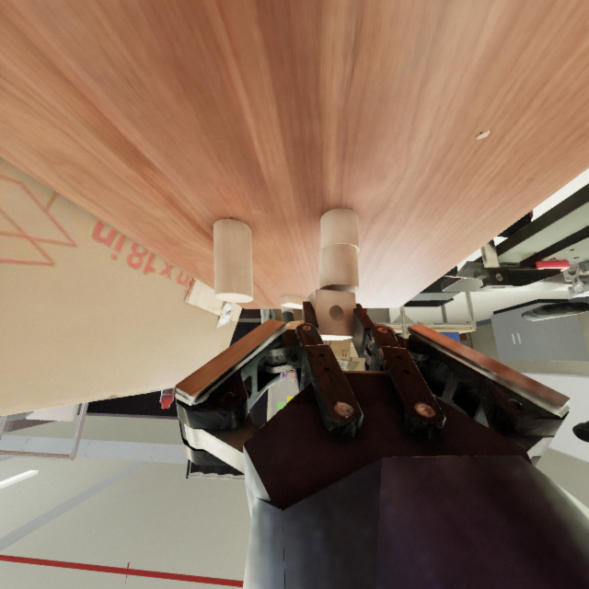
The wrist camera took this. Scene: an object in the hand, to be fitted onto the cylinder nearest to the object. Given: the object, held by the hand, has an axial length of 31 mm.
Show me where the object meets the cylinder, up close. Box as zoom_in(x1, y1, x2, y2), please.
zoom_in(280, 240, 400, 360)
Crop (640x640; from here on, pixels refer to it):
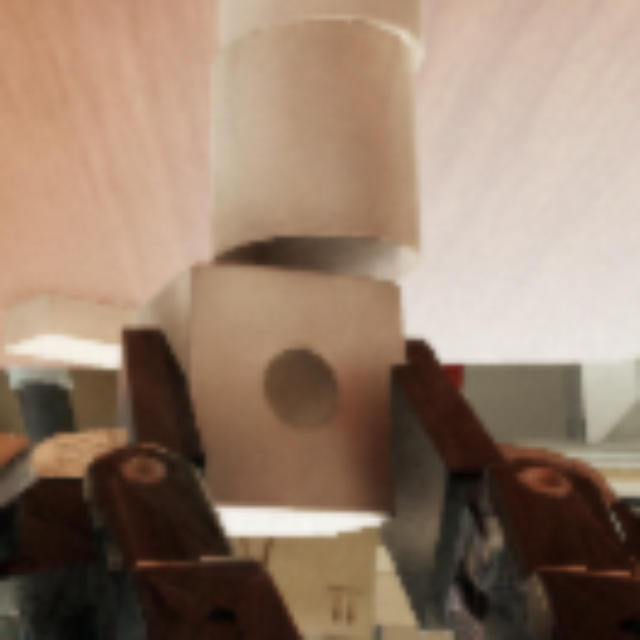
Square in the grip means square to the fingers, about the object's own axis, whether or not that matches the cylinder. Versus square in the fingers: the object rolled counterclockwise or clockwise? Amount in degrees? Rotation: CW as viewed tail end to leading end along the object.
11° clockwise
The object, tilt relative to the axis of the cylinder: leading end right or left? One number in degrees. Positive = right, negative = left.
0
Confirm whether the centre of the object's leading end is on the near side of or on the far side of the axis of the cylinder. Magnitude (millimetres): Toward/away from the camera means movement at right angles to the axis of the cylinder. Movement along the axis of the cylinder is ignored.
Can't tell exactly from this view: probably between 8 mm to the near side and 3 mm to the far side. I'd look again from closer, or from another side.
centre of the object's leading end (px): (257, 298)
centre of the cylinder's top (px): (314, 267)
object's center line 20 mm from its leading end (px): (259, 444)
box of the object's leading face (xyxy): [127, 257, 403, 332]
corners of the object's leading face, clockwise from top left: (127, 316), (189, 257), (403, 279), (313, 332)
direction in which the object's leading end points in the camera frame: [0.03, -0.96, 0.28]
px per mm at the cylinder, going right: 7.4
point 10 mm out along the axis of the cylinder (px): (316, 339)
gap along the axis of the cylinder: 4 mm
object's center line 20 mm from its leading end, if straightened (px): (260, 444)
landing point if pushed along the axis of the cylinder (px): (256, 270)
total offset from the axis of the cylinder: 8 mm
